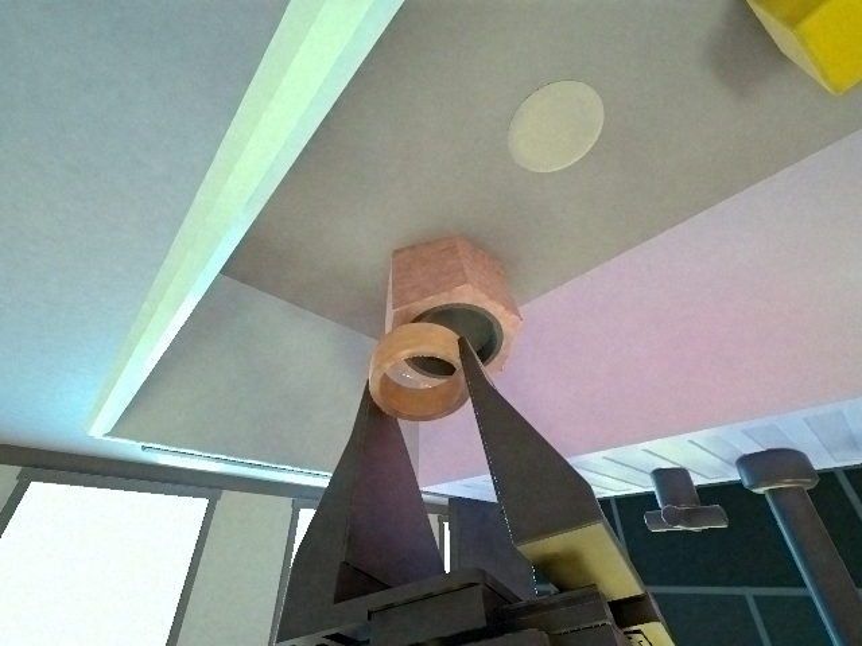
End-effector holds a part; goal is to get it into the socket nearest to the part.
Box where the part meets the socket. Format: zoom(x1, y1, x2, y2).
zoom(280, 210, 580, 510)
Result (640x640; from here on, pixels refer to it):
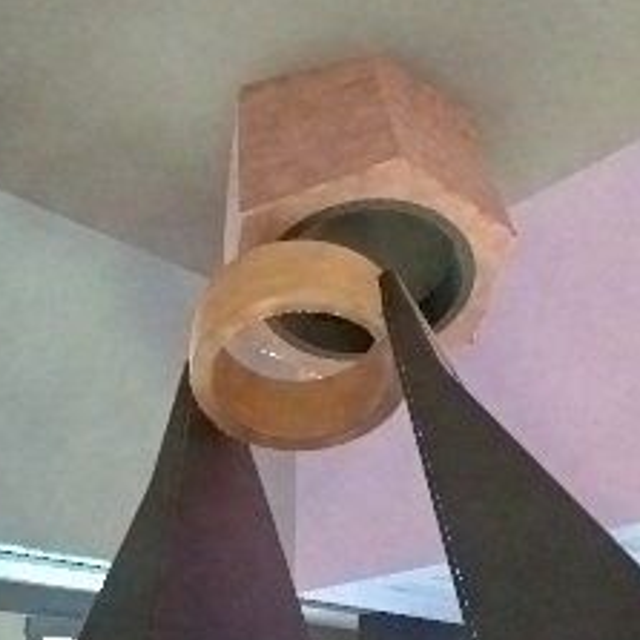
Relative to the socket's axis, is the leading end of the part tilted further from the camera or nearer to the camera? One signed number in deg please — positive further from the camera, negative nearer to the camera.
4
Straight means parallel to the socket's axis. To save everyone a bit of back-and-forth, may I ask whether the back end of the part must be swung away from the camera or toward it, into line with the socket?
Away
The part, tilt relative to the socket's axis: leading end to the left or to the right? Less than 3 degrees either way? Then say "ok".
ok
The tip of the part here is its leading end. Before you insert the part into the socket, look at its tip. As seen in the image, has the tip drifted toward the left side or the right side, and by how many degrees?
The right side, 2 degrees
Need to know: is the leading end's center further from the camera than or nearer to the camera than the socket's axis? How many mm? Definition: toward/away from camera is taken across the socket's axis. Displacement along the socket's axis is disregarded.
5.7 mm nearer
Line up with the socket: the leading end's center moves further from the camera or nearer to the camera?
Further
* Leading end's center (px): x=299, y=321
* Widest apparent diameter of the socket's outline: 195 px
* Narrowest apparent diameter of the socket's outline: 141 px
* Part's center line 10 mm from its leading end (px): x=300, y=357
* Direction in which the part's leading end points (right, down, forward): [-0.05, -0.59, 0.81]
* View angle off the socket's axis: 44 degrees
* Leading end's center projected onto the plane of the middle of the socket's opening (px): x=295, y=277
